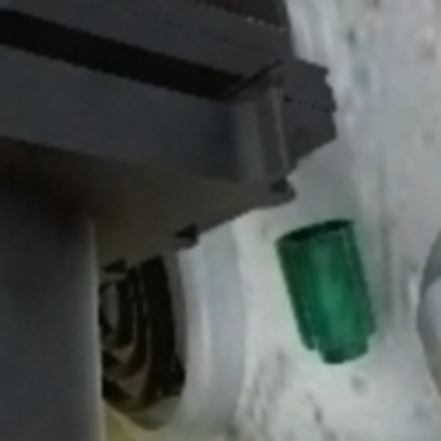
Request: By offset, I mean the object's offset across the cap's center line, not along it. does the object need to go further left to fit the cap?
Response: no
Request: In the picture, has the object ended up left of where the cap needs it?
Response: Yes
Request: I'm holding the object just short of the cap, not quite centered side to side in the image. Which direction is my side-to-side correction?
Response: Rightward.
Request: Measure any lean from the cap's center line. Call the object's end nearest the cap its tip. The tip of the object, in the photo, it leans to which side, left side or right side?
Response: right
